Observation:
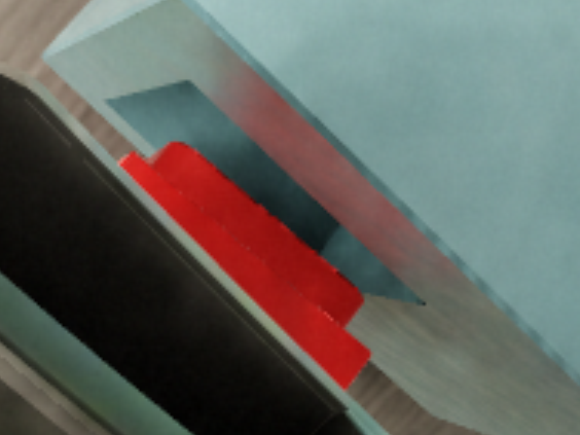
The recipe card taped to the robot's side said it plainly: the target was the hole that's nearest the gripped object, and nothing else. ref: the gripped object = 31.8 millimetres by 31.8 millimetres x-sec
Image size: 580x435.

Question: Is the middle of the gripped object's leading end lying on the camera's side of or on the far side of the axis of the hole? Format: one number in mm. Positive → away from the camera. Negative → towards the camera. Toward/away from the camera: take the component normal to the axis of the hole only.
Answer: 2

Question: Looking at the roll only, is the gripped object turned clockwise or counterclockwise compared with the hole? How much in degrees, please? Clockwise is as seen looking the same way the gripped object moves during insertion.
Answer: counterclockwise, 9°

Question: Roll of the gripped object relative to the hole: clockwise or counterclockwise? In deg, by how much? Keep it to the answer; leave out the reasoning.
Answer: counterclockwise, 9°

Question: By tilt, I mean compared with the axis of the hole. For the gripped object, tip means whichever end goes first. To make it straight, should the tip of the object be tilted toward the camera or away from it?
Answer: The tip should be tilted 2° toward the camera.

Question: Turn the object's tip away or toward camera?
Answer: toward

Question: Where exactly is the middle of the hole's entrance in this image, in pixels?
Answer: [251, 195]

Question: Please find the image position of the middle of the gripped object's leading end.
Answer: [245, 228]

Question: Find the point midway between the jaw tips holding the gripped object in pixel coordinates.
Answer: [50, 431]

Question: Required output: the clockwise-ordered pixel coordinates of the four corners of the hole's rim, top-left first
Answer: [103, 100], [188, 79], [428, 306], [296, 279]

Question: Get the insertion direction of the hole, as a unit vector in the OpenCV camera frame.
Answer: [0.63, -0.71, 0.30]

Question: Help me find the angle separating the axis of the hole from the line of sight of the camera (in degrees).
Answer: 77°

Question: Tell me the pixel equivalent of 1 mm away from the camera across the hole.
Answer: 2.0

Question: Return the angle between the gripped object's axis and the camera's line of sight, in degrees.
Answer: 77°

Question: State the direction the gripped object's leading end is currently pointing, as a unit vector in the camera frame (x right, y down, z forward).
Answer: [0.62, -0.71, 0.33]

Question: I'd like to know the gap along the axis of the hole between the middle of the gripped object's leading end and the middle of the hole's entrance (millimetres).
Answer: 3 mm

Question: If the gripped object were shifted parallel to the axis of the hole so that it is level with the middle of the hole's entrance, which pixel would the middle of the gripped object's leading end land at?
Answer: [261, 208]
